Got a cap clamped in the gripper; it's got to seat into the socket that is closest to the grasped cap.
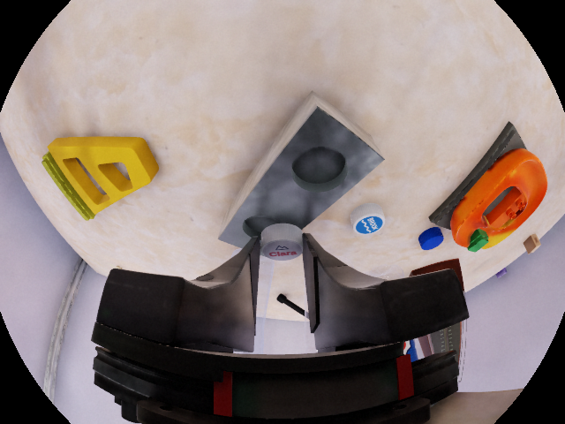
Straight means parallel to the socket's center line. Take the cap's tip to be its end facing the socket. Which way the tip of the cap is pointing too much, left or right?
It points too much to the left.
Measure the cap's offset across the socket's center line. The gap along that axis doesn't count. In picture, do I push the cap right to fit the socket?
No
